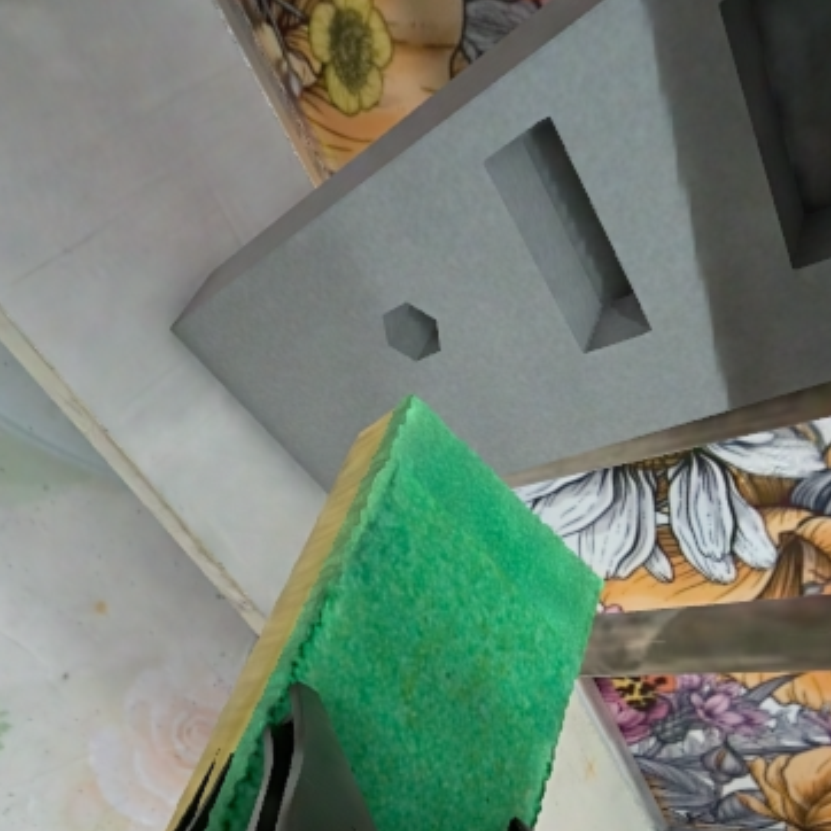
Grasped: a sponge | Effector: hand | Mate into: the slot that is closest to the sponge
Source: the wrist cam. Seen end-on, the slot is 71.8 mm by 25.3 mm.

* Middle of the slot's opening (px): (569, 252)
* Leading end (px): (486, 508)
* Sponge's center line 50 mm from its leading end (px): (419, 684)
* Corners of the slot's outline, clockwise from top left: (477, 163), (549, 114), (652, 330), (585, 356)
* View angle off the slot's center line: 33.4°
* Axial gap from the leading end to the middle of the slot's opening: 112.5 mm
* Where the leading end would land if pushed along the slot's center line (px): (597, 232)
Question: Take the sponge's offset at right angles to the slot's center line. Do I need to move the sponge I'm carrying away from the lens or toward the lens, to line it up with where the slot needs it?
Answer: I need to move it away from the lens.
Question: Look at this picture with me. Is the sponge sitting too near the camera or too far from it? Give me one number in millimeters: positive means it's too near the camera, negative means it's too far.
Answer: +8.7 mm
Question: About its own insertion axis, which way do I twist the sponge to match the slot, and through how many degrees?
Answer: Clockwise, through 9.3 degrees.
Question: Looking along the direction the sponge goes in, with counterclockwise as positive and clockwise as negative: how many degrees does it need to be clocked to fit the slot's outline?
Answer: -9.3°
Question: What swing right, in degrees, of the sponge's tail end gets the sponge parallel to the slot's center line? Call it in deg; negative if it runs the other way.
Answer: -0.9
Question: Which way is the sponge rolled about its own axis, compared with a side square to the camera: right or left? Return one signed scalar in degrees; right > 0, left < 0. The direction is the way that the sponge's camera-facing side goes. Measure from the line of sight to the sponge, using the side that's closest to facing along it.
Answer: +33.1
